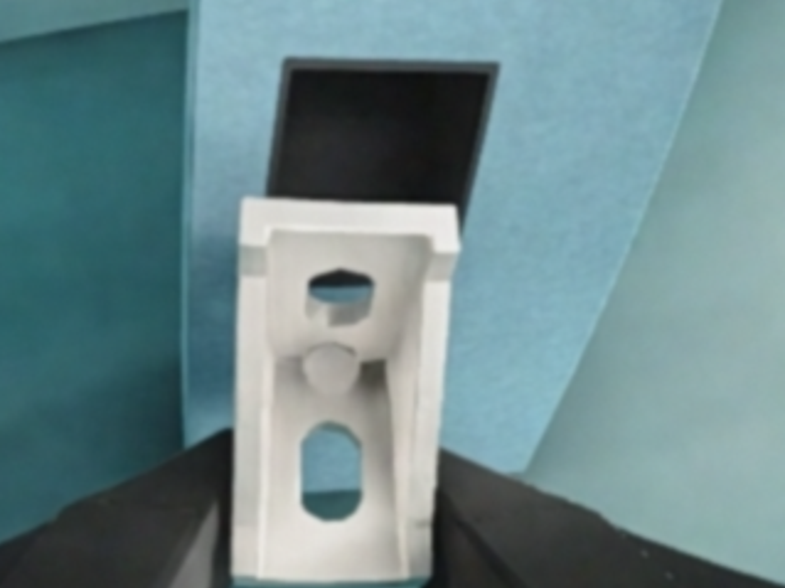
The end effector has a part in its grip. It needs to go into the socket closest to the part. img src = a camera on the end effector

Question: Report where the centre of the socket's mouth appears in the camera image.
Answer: [372, 185]
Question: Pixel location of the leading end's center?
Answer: [336, 284]
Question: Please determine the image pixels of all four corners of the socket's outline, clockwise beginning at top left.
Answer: [284, 68], [496, 72], [442, 276], [263, 281]
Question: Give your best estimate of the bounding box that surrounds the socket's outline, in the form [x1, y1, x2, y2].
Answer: [263, 68, 496, 281]
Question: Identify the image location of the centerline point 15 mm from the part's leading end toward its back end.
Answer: [338, 423]
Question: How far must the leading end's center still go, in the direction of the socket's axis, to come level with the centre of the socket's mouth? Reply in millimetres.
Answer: 16 mm
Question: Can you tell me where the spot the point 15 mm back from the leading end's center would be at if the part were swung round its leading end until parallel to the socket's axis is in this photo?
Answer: [362, 405]
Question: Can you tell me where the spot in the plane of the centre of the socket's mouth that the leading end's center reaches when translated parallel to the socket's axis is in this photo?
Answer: [315, 183]
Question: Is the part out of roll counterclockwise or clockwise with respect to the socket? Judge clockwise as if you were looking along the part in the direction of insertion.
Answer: counterclockwise
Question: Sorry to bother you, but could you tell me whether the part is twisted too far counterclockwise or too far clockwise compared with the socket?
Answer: Counterclockwise
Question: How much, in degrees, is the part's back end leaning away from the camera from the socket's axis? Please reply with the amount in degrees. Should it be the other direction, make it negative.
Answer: 10.5
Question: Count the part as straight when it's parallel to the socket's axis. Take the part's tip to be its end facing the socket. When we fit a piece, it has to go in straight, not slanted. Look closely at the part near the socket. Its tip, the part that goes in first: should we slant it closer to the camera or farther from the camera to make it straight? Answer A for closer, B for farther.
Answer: B
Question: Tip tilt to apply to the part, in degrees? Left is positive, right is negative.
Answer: +9.9°
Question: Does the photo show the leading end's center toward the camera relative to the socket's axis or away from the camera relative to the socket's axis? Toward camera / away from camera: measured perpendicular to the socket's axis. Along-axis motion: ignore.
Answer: toward
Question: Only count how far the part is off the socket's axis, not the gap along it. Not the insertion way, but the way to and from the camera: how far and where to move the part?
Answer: 2 mm farther from the camera
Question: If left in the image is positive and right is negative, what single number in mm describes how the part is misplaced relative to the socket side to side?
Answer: +6 mm
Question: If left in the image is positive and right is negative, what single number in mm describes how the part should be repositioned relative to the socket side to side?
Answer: -6 mm
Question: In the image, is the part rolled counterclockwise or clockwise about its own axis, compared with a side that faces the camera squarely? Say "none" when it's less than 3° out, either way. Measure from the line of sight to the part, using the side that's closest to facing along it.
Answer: clockwise
